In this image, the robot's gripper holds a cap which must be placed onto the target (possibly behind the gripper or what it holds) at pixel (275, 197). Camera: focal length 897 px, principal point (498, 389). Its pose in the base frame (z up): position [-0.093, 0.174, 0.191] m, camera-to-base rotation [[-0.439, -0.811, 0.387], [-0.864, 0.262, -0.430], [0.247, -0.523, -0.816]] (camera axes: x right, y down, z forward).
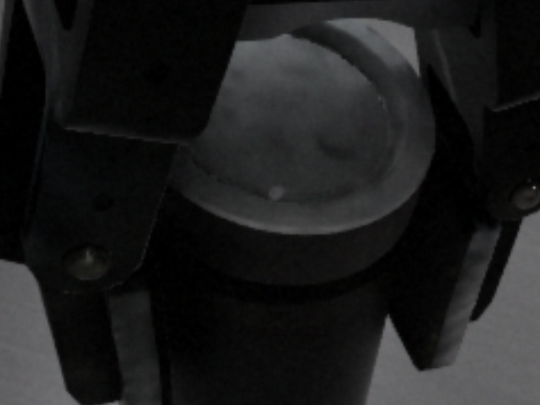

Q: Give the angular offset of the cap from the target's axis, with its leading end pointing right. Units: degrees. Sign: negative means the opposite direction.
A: -2.9
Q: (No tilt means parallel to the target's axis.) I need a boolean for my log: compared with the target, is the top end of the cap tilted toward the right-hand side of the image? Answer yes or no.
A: yes
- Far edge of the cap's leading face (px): (286, 60)
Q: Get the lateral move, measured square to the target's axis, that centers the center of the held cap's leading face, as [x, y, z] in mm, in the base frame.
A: [-0.2, 0.2, 0.0]
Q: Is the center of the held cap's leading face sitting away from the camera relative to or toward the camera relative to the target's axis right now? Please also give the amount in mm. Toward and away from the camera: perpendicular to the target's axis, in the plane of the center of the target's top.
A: 0 mm
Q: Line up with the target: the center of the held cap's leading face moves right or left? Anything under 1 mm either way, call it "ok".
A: ok
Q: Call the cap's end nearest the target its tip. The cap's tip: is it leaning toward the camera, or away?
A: away
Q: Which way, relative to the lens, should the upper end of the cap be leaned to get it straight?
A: Away from the lens
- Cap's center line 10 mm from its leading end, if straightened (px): (282, 111)
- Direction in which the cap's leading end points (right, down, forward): [-0.30, 0.42, 0.85]
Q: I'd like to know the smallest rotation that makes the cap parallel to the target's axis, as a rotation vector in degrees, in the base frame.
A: [0, 7, 0]
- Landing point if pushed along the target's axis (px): (276, 196)
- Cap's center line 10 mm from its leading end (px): (285, 117)
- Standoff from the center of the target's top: 6 mm
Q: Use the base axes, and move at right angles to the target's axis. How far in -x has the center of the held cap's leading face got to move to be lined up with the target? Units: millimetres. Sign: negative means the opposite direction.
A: 0
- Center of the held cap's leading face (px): (278, 165)
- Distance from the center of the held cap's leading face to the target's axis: 0 mm
